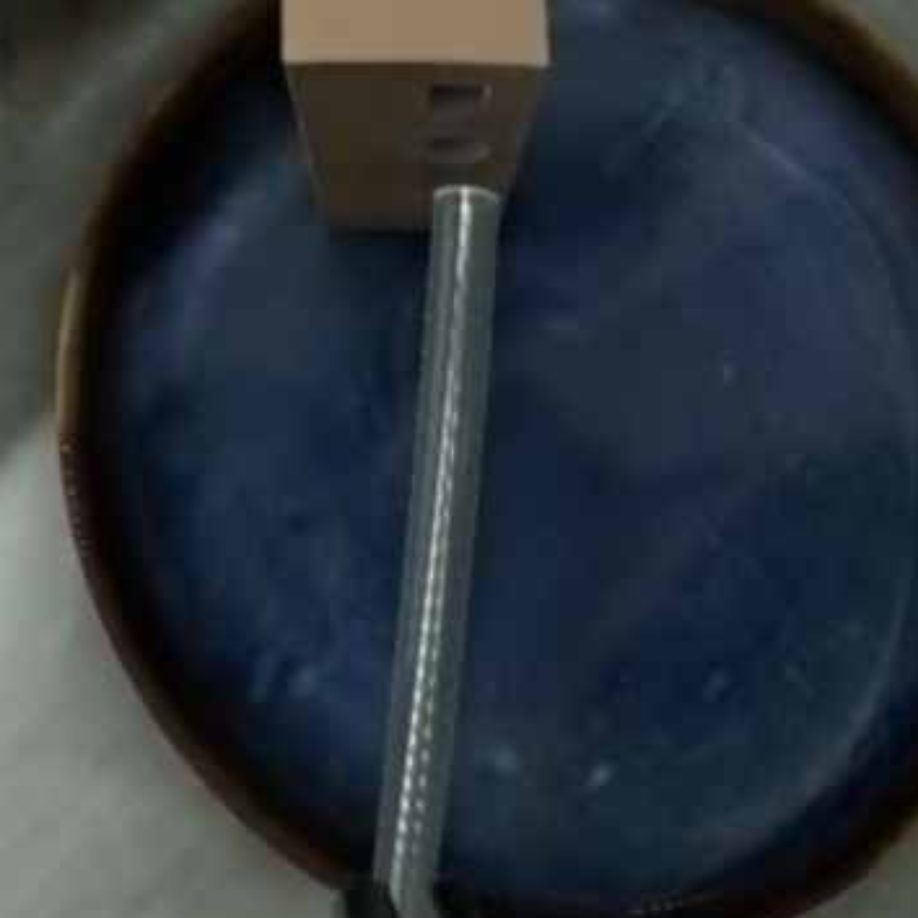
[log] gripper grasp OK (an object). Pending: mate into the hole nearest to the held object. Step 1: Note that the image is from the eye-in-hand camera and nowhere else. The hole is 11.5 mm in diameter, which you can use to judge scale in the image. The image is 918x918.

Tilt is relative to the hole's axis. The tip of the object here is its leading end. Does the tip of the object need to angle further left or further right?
Further left
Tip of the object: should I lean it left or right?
Left.
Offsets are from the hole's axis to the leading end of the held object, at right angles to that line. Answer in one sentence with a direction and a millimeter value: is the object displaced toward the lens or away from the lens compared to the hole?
It is displaced 2.2 mm toward the lens.
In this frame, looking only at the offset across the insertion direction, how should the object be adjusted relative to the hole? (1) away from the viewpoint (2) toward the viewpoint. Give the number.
1
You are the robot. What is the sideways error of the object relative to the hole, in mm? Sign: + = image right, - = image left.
+2.1 mm
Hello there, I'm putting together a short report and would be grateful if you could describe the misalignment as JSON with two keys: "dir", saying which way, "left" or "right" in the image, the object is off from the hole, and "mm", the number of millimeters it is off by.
{"dir": "right", "mm": 2.1}
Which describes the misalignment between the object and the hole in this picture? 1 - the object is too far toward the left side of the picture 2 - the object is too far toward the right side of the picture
2
